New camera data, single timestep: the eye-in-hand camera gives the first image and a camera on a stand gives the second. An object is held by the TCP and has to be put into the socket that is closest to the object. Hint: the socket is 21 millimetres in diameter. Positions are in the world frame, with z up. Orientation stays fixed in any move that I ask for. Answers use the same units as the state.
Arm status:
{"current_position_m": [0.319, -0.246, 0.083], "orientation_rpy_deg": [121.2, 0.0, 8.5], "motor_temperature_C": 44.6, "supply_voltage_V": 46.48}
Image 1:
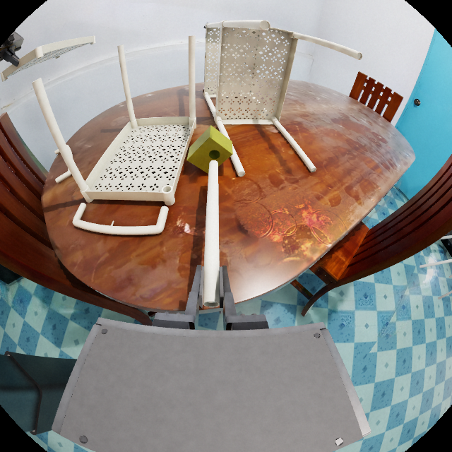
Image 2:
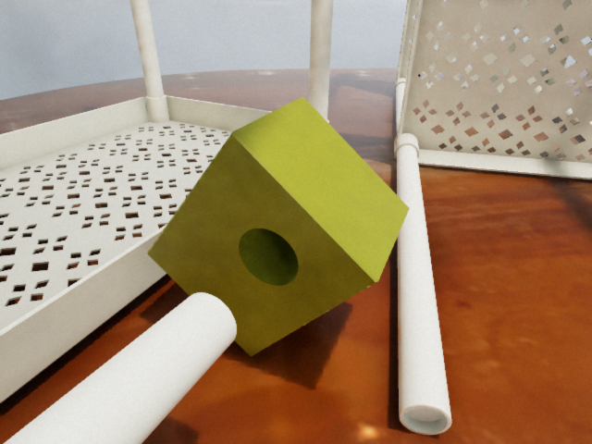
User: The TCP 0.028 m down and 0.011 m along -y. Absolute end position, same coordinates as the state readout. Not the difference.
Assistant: [0.319, -0.257, 0.055]
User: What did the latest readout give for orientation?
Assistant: [121.2, 0.0, 8.5]
